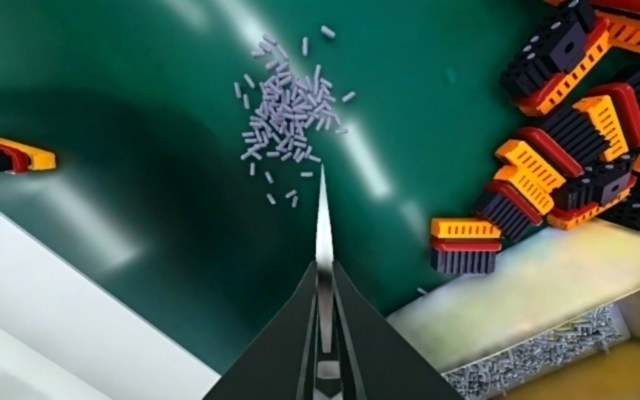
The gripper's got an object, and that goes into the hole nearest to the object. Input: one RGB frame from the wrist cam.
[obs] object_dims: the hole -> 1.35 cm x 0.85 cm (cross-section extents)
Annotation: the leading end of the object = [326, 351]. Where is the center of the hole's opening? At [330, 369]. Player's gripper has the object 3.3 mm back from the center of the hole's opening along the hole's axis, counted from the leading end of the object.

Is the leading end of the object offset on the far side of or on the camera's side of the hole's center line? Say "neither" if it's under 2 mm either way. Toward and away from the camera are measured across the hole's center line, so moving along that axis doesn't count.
Far side

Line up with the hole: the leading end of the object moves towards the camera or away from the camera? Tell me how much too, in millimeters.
9 mm towards

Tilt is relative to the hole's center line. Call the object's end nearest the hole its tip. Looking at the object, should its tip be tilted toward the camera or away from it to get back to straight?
toward

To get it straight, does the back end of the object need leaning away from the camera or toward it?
Away from the camera

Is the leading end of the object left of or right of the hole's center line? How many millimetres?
1 mm left

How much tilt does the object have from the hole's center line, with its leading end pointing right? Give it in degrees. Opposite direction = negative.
-3

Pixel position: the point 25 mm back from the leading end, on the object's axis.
[326, 322]

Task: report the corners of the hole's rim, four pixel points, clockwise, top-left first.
[319, 362], [340, 361], [341, 377], [318, 377]

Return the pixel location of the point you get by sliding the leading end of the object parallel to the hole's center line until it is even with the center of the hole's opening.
[327, 355]

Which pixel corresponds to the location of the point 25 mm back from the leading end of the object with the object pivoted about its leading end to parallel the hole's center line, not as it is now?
[323, 321]

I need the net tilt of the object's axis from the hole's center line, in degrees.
4
